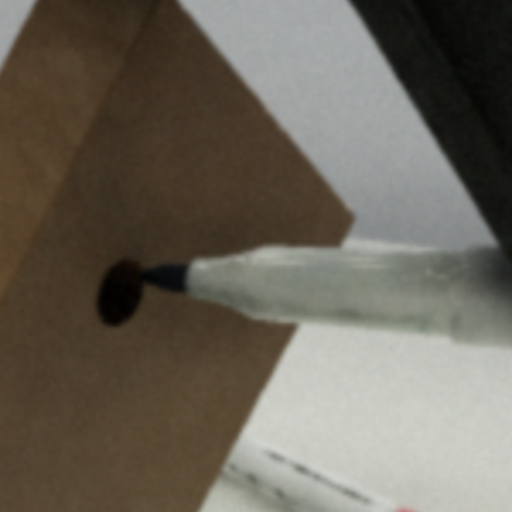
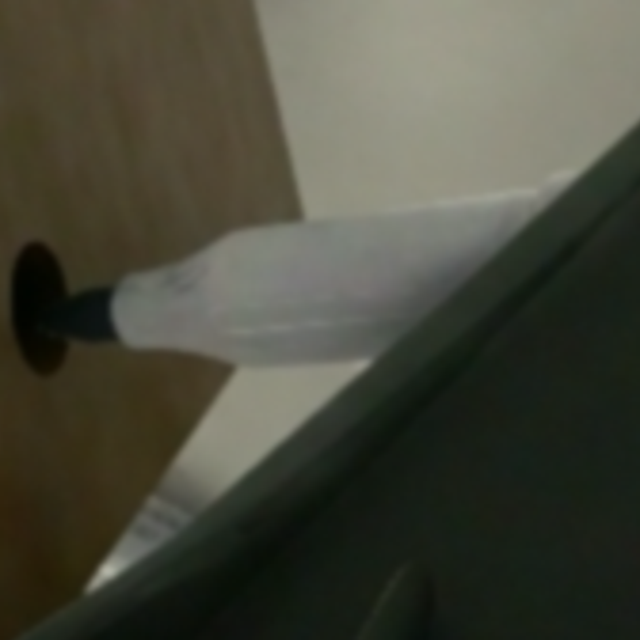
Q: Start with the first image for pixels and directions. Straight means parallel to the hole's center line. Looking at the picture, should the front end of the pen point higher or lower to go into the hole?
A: higher
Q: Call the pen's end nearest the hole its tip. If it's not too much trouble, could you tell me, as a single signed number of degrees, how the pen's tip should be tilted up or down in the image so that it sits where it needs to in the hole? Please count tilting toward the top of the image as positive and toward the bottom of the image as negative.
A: +11°
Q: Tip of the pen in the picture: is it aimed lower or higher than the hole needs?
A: lower
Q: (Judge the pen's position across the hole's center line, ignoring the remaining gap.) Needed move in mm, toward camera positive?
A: 1 mm
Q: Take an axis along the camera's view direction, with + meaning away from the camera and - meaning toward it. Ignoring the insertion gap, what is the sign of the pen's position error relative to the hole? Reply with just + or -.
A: +
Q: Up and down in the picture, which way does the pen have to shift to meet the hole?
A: Down
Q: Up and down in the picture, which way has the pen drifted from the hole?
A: Up
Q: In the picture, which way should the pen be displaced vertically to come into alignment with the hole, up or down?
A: Down
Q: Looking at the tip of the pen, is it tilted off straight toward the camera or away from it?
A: Toward
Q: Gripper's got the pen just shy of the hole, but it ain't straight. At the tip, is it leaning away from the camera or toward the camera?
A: Toward
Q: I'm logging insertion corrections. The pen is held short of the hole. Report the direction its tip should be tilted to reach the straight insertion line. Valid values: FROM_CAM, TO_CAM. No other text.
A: FROM_CAM
